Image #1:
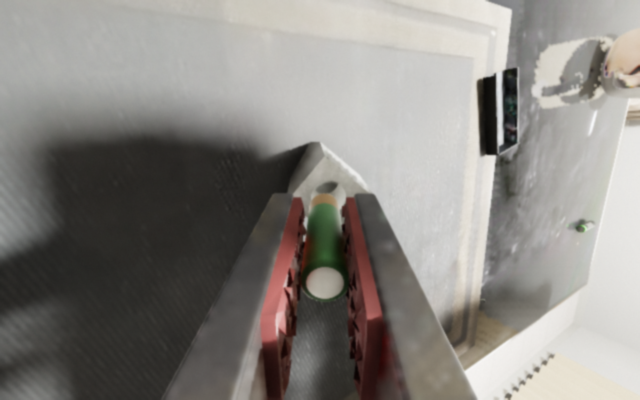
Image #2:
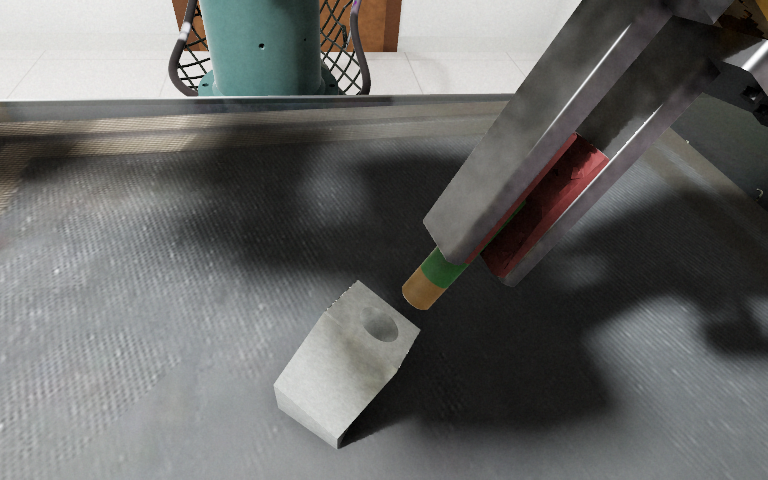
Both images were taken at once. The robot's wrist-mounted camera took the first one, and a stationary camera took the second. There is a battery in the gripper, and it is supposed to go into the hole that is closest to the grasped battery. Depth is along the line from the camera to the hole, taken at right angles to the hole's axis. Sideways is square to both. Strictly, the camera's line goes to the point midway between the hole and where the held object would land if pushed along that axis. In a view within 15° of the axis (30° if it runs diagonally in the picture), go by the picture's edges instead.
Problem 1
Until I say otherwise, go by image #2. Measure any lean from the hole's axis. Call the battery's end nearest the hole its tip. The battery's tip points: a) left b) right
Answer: a
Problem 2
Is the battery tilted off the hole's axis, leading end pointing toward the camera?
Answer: Yes
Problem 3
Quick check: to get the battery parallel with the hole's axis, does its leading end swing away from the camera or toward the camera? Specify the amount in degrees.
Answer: Away, 2°
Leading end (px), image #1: [324, 205]
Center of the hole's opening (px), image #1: [328, 197]
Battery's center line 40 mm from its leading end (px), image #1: [324, 271]
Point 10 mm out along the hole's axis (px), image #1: [330, 206]
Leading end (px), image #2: [412, 300]
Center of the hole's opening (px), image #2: [379, 324]
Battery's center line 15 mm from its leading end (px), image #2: [443, 266]
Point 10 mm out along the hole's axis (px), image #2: [395, 303]
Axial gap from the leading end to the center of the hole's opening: 15 mm
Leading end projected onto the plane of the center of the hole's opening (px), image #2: [387, 330]
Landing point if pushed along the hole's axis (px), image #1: [322, 193]
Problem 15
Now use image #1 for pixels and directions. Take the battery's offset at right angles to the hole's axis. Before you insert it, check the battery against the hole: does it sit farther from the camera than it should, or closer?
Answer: Closer
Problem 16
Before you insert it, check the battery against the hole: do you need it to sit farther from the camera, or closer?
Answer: Farther
